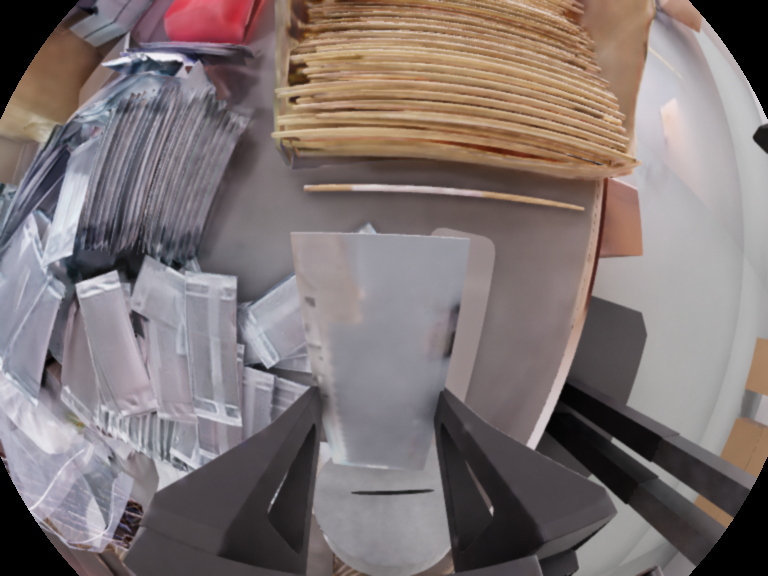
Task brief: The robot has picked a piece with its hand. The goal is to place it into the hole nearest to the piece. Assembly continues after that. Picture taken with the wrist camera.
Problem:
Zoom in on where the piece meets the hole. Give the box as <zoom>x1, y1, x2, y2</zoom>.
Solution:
<zoom>140, 120, 570, 550</zoom>
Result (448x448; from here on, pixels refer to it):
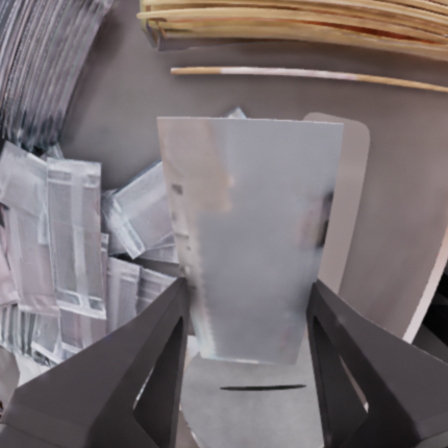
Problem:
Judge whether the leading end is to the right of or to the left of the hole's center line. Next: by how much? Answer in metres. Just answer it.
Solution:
0.0088 m left
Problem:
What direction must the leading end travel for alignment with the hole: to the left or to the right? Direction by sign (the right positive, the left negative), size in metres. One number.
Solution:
+0.0088
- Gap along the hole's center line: 0.0261 m
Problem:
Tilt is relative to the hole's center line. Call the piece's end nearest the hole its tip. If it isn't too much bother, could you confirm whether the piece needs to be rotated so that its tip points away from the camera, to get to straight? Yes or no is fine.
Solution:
No
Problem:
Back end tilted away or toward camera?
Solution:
toward
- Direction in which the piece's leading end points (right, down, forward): [-0.01, 0.88, 0.47]
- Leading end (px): [248, 362]
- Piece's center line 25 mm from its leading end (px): [248, 338]
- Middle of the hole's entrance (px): [263, 388]
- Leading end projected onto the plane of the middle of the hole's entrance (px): [248, 385]
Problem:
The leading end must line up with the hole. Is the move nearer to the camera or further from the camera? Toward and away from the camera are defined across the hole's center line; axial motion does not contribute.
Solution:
Nearer
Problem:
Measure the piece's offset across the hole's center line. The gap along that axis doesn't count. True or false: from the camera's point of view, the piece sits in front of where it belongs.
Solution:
False
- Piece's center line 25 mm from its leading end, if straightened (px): [248, 333]
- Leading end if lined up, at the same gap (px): [265, 365]
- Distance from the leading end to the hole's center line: 0.0090 m
